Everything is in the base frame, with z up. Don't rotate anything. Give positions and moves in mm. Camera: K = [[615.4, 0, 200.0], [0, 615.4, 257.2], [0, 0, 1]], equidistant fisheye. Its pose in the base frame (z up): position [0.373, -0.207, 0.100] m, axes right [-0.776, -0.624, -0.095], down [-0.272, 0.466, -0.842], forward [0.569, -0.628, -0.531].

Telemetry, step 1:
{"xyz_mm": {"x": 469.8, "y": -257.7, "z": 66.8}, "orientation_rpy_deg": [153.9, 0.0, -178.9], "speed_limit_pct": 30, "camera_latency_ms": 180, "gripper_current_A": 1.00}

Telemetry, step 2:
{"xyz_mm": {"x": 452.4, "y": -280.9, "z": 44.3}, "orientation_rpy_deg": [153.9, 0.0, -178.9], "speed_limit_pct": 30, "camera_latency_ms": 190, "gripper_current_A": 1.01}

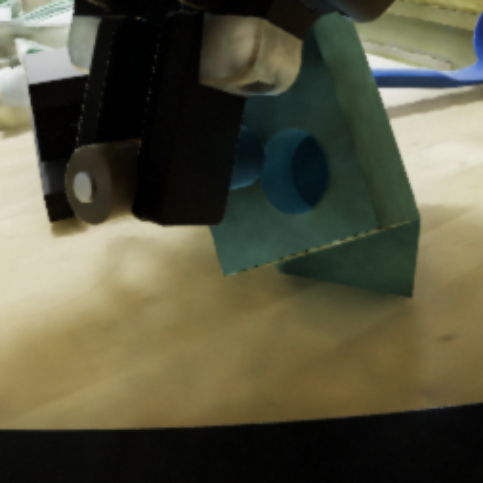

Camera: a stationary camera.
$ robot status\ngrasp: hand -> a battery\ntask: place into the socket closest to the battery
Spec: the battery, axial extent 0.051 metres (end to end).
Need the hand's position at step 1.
{"x": 469.8, "y": -257.7, "z": 66.8}
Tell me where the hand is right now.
{"x": 452.4, "y": -280.9, "z": 44.3}
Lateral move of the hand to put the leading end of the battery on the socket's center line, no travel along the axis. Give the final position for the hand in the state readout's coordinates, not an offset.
{"x": 439.1, "y": -280.5, "z": 43.2}
